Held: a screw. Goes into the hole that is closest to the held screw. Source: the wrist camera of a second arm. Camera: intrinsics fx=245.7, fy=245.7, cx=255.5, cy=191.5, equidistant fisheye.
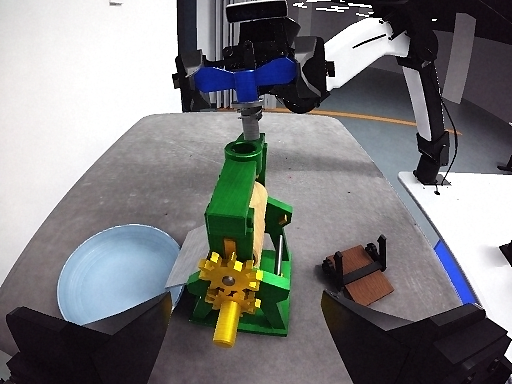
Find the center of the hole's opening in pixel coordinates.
[243, 147]
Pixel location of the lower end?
[252, 139]
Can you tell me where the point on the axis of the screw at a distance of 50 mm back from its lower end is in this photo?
[244, 74]
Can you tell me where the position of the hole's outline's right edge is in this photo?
[256, 147]
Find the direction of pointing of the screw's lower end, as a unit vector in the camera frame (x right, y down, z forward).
[0.11, 0.87, 0.48]
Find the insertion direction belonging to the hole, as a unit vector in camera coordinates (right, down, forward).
[-0.03, 0.81, 0.59]
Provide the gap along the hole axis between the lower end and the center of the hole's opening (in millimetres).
8.2 mm
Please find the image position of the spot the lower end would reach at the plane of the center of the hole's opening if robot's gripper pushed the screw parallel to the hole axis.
[252, 149]
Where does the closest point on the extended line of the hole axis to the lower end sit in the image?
[243, 138]
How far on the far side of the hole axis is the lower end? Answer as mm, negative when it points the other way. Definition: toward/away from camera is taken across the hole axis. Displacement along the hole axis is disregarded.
-3.1
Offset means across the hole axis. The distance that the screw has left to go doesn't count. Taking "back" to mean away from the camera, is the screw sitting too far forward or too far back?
too far forward
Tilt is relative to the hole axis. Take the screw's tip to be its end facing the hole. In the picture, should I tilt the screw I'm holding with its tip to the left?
Yes
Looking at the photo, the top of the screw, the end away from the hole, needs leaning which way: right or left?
right
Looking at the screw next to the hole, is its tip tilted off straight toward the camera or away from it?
Its tip is tilted off toward the camera.
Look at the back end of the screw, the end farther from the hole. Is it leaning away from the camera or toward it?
Away
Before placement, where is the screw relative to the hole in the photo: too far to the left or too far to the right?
It's too far to the right.
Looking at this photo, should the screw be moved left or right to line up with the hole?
It should be moved left.
